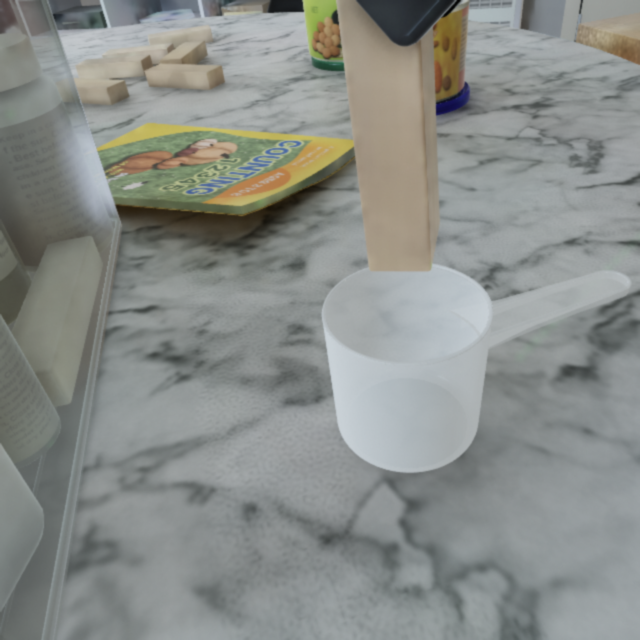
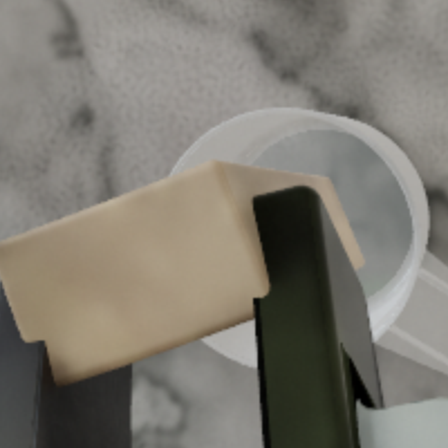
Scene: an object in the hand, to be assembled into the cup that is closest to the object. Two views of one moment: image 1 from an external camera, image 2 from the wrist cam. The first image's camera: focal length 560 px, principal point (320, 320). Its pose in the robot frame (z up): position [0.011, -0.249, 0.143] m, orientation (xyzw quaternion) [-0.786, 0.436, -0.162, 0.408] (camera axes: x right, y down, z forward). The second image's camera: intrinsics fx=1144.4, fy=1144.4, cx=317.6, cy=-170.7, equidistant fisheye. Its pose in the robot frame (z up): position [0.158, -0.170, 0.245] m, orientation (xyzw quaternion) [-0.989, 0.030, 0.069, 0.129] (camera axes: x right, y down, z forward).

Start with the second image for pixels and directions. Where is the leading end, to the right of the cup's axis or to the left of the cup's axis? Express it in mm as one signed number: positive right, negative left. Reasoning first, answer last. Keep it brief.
Leading end at (275, 249), cup at (284, 241)
Gap along the axis ≈ 18.0 mm
Pushed straight in, it lands at (294, 238)
Its miss has a component of 10.0 px right
Scale that way ≈ 5.74 px/mm
Offset = 10.0 / 5.74 = 1.7 mm
Answer: 1.7

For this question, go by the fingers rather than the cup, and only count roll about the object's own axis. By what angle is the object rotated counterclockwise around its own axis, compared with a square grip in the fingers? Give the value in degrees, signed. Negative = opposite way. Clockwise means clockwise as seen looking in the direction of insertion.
8

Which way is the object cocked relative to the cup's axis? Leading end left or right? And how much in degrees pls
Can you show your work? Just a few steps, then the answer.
Leading end at (275, 249)
50 mm back along its center line: (195, 265)
If it were straight, that would be at (196, 294)
The difference has a component of 0.9 px left
At about 8.47 px/mm, that's 0.9 / 8.47 = 0.1 mm
Its rear end leans asin(0.1 / 50) = 0° that way
Answer: 0°

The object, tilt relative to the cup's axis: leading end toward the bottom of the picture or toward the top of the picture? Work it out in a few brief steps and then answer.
Leading end at (275, 249)
50 mm back along its center line: (195, 265)
If it were straight, that would be at (196, 294)
The difference has a component of 28.3 px toward the top of the picture
At about 8.44 px/mm, that's 28.3 / 8.44 = 3.4 mm
Its rear end leans asin(3.4 / 50) = 4° that way, so its leading end points toward the bottom of the picture
Answer: down

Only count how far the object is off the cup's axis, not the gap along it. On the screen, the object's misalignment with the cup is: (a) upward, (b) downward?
(a) upward
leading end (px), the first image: (406, 247)
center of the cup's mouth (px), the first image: (405, 306)
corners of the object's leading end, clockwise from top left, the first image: (384, 225), (440, 224), (431, 273), (368, 272)
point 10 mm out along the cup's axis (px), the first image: (405, 276)
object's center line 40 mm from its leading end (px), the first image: (394, 88)
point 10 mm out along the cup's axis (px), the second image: (273, 247)
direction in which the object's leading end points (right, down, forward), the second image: [0.15, 0.32, 0.94]
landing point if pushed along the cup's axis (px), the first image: (406, 302)

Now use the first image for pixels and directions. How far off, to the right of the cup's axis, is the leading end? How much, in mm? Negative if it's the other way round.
0.3

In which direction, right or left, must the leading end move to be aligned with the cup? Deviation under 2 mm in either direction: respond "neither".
neither
